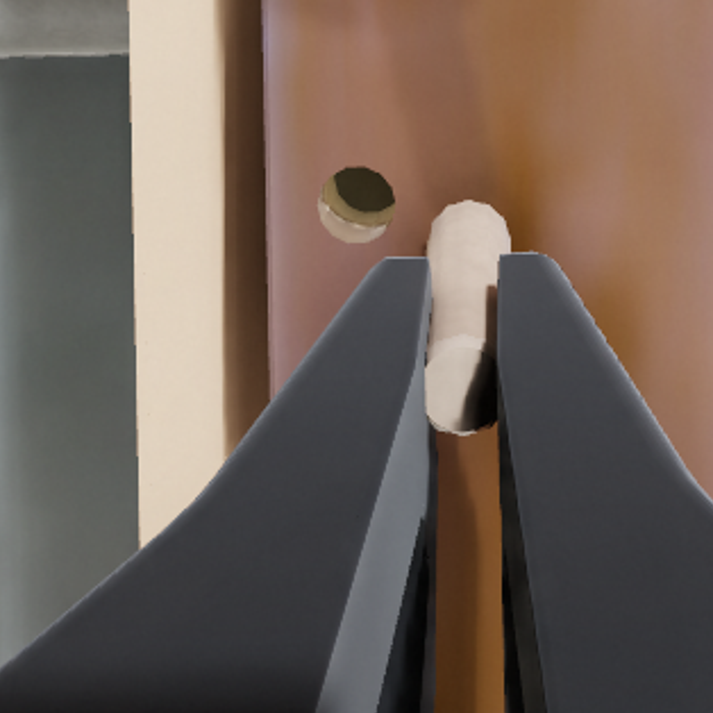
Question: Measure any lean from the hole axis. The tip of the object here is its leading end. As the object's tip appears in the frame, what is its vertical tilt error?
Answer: Tip tilted up

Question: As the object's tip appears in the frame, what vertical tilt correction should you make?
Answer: Tip tilted down

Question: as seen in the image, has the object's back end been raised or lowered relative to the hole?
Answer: it's been lowered.

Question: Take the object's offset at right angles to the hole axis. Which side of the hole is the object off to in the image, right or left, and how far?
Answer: Right, 8.0 mm

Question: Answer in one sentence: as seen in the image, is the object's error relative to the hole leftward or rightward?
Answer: Its error is rightward.

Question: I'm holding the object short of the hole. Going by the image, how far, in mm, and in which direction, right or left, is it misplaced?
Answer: 8.0 mm, right

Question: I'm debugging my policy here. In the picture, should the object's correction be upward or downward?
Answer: Upward
